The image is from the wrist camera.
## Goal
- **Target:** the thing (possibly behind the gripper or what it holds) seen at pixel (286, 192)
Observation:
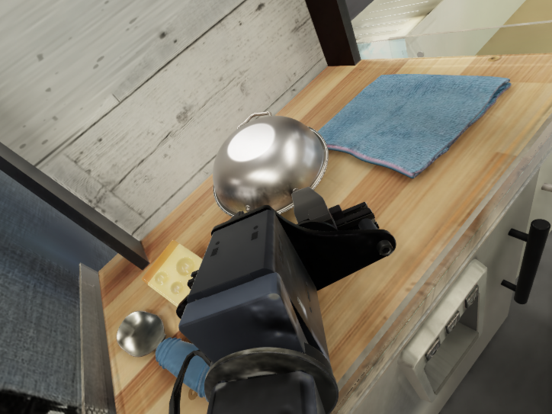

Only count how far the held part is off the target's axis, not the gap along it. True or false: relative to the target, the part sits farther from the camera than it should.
False
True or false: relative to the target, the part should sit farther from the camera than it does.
True
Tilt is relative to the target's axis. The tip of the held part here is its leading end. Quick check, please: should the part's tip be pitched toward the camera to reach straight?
Yes
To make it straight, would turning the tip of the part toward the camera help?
Yes
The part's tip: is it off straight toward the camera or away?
Away, by 7°.
